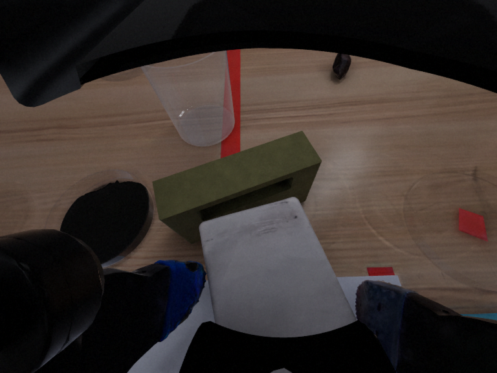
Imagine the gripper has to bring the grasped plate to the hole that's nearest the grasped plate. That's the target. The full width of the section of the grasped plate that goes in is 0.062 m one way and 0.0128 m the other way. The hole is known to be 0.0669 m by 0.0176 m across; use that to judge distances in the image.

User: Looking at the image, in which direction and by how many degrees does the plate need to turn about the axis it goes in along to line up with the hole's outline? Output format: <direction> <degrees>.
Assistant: counterclockwise 3
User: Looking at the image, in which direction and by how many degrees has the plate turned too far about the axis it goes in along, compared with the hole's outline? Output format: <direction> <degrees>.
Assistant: clockwise 3
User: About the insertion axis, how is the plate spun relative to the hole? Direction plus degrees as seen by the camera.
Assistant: CW 3°
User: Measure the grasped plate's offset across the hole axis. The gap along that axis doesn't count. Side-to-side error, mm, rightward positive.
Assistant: -2 mm
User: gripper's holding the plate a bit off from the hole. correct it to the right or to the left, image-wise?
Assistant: to the right
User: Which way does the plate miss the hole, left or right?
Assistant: left
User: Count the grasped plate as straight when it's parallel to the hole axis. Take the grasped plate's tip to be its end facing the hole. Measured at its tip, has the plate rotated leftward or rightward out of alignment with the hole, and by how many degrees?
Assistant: Rightward, 3°
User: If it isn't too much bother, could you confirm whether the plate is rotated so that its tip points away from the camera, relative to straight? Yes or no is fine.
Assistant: Yes
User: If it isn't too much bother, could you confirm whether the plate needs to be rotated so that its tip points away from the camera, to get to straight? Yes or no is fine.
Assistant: No
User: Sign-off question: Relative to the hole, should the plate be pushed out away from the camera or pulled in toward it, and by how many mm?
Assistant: Out away from the camera, 7 mm
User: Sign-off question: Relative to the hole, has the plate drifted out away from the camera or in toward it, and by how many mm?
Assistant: In toward the camera, 7 mm
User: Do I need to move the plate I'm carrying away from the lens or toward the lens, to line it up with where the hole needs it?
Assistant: I need to move it away from the lens.
